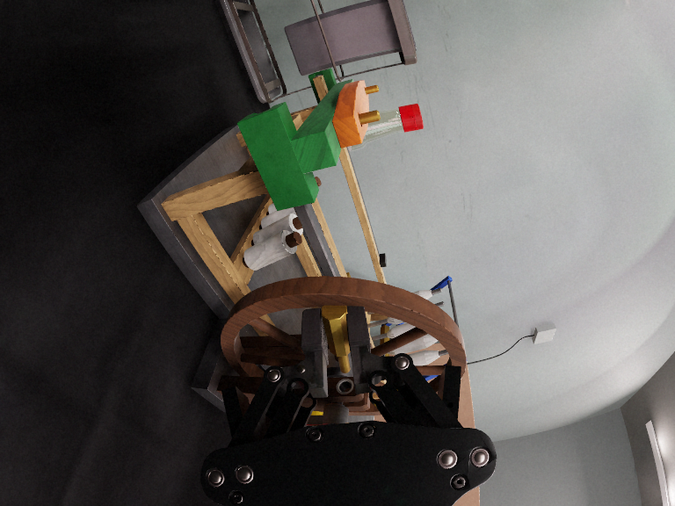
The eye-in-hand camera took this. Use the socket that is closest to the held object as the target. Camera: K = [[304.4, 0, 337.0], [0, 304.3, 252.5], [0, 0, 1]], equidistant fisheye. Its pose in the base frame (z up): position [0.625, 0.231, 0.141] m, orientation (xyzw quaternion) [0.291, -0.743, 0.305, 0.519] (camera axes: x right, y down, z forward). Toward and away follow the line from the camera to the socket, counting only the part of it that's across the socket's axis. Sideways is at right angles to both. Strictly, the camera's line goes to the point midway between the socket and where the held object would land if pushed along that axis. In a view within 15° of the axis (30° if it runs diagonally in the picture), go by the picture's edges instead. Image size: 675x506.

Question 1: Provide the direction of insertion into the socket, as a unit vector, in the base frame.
[-1.00, 0.00, 0.03]
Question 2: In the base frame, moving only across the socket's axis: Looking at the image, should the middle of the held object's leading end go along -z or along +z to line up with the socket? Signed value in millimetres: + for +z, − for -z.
-0.6
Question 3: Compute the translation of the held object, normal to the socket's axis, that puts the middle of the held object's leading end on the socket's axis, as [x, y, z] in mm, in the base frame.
[0.0, 7.6, -0.6]
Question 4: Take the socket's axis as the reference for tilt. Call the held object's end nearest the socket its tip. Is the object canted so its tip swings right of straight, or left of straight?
Left
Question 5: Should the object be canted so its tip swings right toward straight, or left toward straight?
Right
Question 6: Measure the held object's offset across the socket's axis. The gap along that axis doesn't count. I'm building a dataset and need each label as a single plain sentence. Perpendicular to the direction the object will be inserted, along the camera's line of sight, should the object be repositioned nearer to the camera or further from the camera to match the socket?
It should be repositioned nearer to the camera.
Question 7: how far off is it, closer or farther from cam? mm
farther, 5.8 mm
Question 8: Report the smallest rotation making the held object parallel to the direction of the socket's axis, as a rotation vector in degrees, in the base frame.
[0, 12, 2]
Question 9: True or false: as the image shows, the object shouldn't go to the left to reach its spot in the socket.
False
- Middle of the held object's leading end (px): (345, 369)
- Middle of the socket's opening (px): (345, 386)
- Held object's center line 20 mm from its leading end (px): (341, 347)
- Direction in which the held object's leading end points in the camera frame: [0.12, 0.79, 0.60]
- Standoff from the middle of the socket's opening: 3.8 mm
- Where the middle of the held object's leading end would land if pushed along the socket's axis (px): (347, 373)
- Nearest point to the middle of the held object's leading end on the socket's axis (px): (342, 383)
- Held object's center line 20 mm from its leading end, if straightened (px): (332, 349)
